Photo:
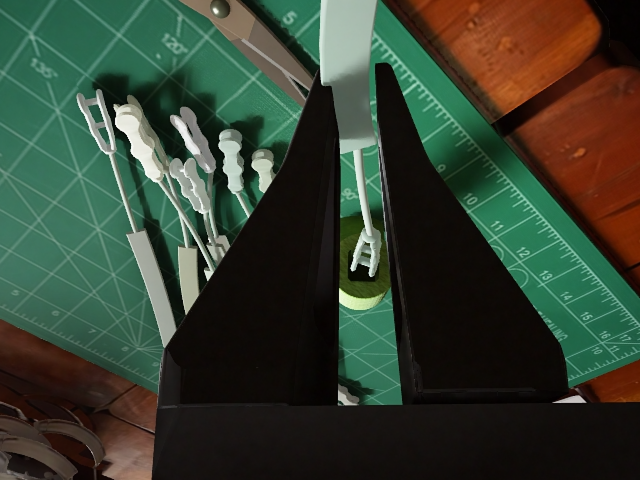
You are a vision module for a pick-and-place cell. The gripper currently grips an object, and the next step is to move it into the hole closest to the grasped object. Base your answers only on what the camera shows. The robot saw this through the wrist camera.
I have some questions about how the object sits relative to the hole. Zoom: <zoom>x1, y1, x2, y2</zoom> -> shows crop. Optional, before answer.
<zoom>320, 220, 420, 320</zoom>
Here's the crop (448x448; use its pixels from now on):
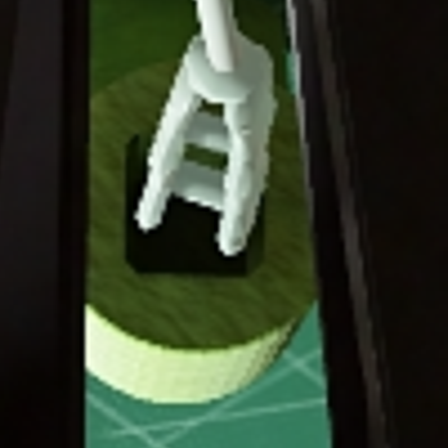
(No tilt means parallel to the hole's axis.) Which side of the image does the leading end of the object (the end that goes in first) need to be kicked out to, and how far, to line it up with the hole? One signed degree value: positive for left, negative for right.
-3°
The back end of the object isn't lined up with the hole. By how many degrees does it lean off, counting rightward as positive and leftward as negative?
+3°
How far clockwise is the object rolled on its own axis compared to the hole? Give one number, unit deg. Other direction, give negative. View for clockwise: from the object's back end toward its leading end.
17
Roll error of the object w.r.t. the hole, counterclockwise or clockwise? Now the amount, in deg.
17 degrees clockwise
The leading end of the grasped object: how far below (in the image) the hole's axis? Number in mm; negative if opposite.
2
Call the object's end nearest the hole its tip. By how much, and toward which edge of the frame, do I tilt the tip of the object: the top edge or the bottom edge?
8° toward the top edge
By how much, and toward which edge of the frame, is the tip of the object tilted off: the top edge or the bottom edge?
8° toward the bottom edge
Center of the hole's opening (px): [195, 203]
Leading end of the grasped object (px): [200, 203]
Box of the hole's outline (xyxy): [123, 130, 266, 277]
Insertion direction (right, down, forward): [0.02, 0.24, 0.97]
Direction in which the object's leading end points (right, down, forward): [-0.03, 0.37, 0.93]
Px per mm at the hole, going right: 10.6
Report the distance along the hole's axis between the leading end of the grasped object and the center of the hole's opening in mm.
Hard to tell from nearly end-on: roughly 0 to 18 mm. A side view would help.
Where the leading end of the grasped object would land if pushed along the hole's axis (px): [194, 224]
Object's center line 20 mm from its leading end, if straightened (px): [214, 154]
